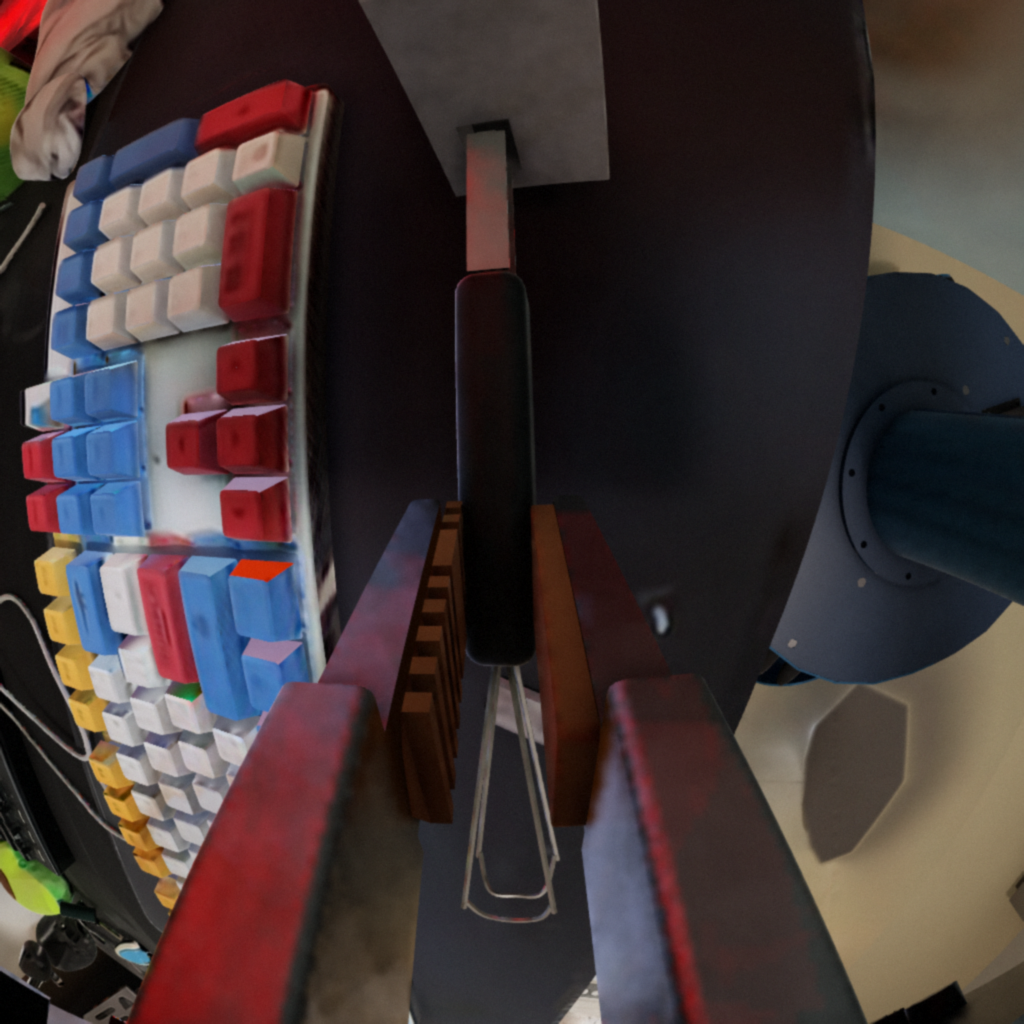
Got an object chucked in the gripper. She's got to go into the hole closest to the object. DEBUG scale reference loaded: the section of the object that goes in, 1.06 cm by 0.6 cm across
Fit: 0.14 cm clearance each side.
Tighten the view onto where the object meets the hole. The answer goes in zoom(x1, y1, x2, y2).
zoom(370, 30, 710, 370)
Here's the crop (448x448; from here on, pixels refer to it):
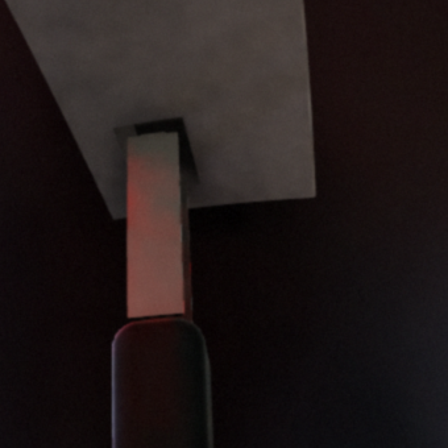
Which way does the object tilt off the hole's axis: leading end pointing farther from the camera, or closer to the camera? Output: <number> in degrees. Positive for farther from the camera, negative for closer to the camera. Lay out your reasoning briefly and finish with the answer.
If it were straight, the object would be seen about 44° from end-on
It's seen about 51° from end-on
Its back end leans 51 - 44 = 7° farther from the camera, so its leading end points closer to the camera
=> -7
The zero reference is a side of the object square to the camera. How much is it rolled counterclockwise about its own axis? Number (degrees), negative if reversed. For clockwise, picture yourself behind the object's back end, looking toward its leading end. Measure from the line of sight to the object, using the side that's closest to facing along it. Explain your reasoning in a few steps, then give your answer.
Across its leading end, its midline runs from (135, 159) to (182, 154)
Square to the camera, that would run from (134, 157) to (182, 156)
So it's rolled about 8° counterclockwise
=> 8
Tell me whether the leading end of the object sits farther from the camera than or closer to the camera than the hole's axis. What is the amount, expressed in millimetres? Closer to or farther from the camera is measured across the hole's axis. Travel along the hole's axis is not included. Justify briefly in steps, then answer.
Leading end at (158, 156), hole at (158, 156)
Gap along the axis ≈ 2.3 mm
Pushed straight in, it lands at (158, 145)
Its miss has a component of 11.3 px closer to the camera
Scale that way ≈ 5.12 px/mm
Offset = 11.3 / 5.12 = 2.2 mm
=> closer, 2.2 mm
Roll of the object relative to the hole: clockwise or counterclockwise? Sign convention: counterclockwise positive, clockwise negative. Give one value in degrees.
-4
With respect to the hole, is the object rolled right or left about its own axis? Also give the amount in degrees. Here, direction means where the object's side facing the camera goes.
right, 4 degrees
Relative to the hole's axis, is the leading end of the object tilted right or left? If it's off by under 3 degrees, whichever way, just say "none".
none
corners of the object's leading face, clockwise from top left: (127, 134), (177, 129), (186, 177), (142, 182)
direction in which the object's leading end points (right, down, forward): [-0.03, -1.00, -0.03]
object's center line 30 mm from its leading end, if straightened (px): (157, 349)
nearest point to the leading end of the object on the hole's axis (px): (158, 168)
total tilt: 6 degrees
